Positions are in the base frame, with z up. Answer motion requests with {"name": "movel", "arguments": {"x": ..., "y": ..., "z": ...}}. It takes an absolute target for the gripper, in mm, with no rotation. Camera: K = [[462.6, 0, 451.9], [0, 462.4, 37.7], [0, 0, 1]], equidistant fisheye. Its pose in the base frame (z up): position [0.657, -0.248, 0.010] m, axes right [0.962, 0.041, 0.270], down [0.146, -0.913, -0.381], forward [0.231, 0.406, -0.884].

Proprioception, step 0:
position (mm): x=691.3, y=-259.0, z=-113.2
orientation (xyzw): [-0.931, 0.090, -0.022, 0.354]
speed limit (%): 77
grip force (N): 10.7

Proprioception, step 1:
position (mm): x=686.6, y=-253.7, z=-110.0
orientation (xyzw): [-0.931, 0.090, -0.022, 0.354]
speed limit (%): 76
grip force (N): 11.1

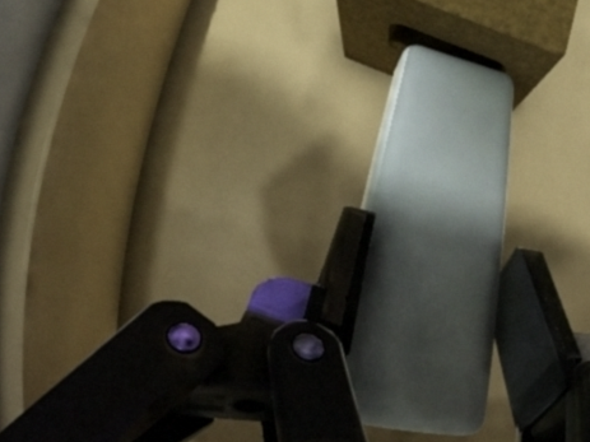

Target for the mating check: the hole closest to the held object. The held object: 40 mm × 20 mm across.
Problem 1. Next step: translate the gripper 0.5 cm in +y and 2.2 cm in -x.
{"name": "movel", "arguments": {"x": 664.6, "y": -248.7, "z": -110.0}}

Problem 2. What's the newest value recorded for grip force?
11.1 N

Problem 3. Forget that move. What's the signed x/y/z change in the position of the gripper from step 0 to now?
x=-4.7, y=5.3, z=3.2
